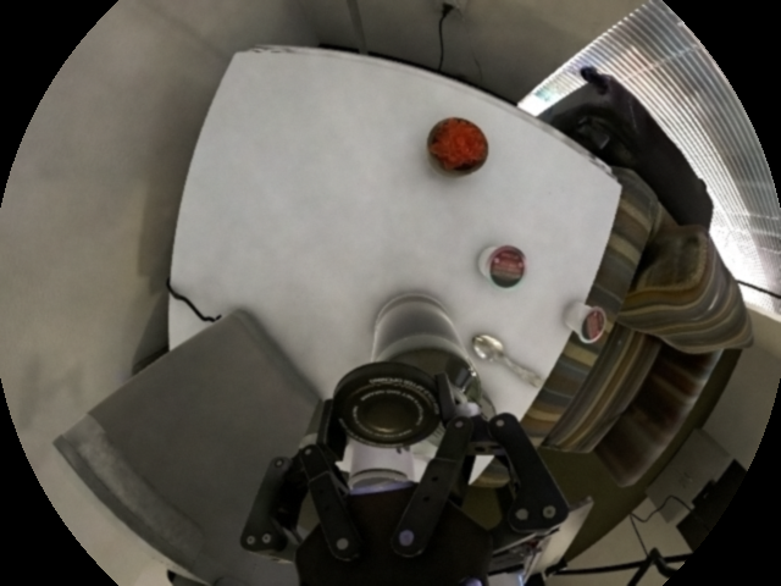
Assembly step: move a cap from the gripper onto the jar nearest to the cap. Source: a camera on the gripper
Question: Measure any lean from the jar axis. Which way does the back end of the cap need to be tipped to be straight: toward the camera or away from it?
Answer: The back end needs to be tipped toward the camera.
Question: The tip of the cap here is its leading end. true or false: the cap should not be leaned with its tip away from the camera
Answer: false
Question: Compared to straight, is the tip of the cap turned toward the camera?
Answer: Yes
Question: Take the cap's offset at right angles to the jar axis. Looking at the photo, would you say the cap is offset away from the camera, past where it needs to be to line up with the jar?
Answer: No
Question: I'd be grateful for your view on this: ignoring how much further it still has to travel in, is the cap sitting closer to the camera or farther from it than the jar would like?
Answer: closer
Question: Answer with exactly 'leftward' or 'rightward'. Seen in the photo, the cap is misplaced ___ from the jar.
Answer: leftward
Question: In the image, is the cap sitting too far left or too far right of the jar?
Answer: Left
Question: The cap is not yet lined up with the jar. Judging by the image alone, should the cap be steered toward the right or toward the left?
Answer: Toward the right
